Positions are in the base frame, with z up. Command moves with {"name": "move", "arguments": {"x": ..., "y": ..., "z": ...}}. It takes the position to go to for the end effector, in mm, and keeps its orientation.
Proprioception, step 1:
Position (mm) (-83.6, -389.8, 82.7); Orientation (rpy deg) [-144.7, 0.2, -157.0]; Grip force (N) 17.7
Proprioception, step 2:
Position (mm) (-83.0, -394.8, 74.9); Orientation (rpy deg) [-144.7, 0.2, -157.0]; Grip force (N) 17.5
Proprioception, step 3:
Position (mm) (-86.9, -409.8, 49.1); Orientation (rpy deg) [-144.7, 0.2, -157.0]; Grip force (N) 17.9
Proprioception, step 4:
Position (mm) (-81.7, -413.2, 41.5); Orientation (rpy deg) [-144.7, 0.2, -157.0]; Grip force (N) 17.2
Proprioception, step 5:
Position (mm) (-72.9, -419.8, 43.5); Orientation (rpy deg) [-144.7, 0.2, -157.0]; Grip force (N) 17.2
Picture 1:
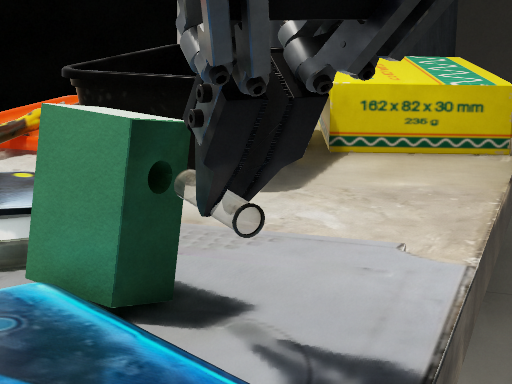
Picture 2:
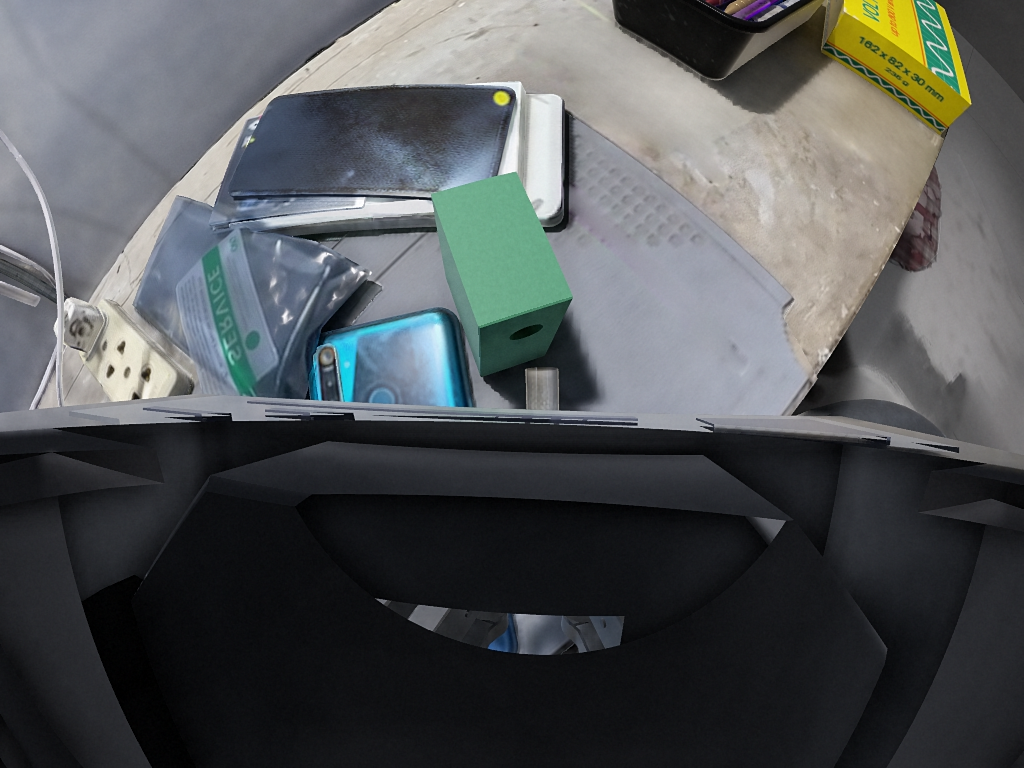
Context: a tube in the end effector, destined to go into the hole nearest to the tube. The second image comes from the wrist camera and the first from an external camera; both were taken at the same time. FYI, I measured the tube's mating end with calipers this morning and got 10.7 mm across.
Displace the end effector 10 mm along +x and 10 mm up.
{"name": "move", "arguments": {"x": -62.9, "y": -419.8, "z": 53.5}}
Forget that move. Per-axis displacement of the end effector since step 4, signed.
(8.8, -6.6, 2.0)
